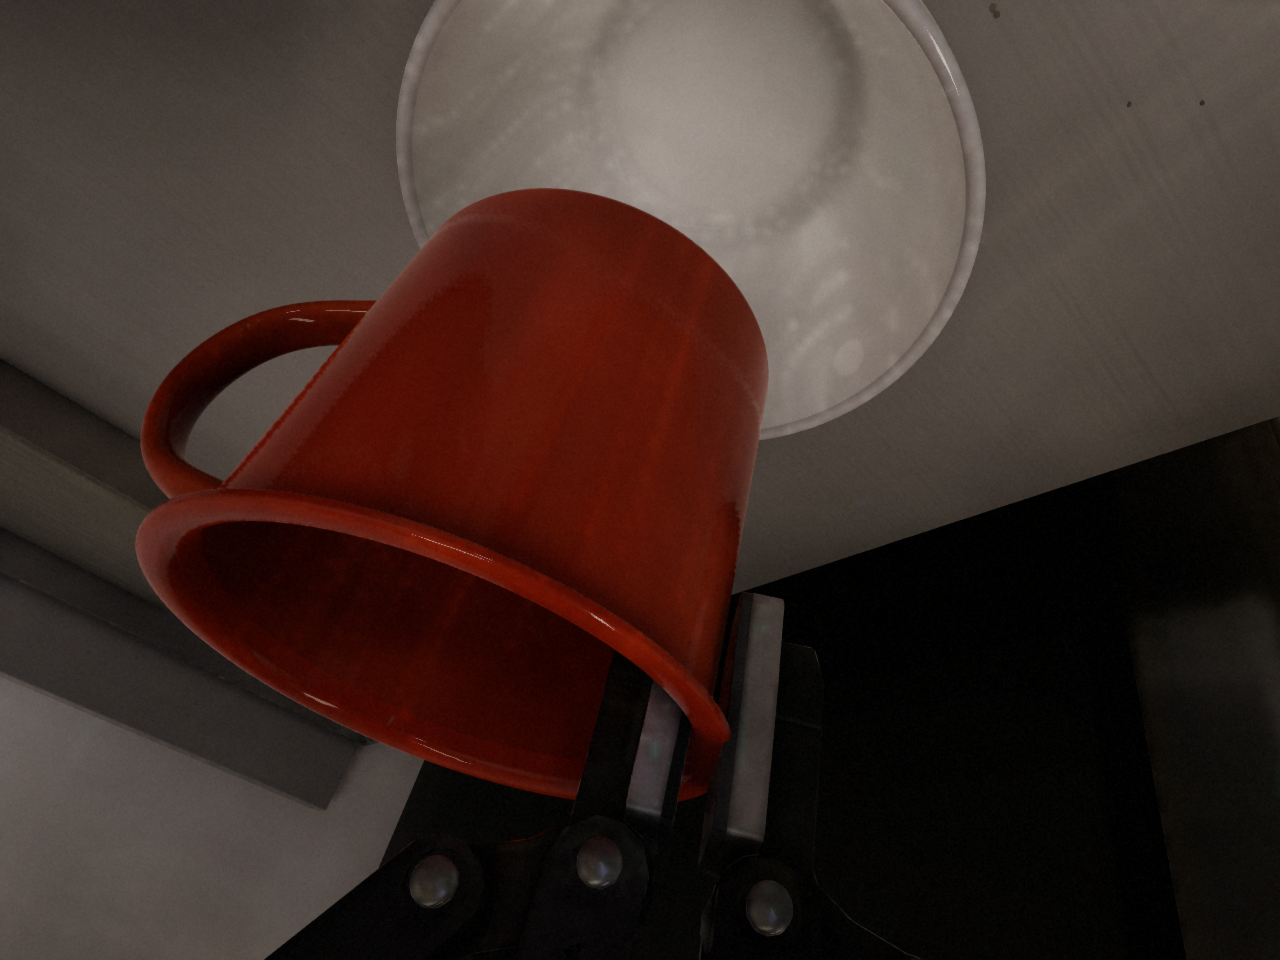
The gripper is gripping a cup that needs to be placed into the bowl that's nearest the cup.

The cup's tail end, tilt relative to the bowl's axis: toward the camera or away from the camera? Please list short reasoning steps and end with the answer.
Leading end at (589, 350)
50 mm back along its center line: (506, 535)
If it were straight, that would be at (511, 532)
The difference has a component of 4.3 px away from the camera
At about 2.93 px/mm, that's 4.3 / 2.93 = 1.5 mm
Its tail end leans asin(1.5 / 50) = 2° that way, so its leading end points toward the camera
Final answer: away

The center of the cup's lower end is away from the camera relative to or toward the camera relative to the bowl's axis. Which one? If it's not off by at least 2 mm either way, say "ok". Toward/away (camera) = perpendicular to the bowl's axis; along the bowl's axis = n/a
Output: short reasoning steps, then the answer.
Leading end at (589, 350), bowl at (668, 245)
Gap along the axis ≈ 27.5 mm
Pushed straight in, it lands at (621, 277)
Its miss has a component of 48.5 px away from the camera
Scale that way ≈ 3.57 px/mm
Offset = 48.5 / 3.57 = 13.6 mm
Final answer: away

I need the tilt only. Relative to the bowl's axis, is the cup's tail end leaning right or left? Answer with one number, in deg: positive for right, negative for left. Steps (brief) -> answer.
Leading end at (589, 350)
50 mm back along its center line: (506, 535)
If it were straight, that would be at (511, 532)
The difference has a component of 3.5 px left
At about 5.71 px/mm, that's 3.5 / 5.71 = 0.6 mm
Its tail end leans asin(0.6 / 50) = 1° that way, so its leading end points right
Final answer: -1

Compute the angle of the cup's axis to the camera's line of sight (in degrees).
45°

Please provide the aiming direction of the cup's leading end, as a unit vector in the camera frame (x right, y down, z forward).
[0.26, -0.76, 0.60]

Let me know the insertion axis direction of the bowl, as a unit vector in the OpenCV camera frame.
[0.24, -0.75, 0.62]

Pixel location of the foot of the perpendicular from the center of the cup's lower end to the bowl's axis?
(640, 319)
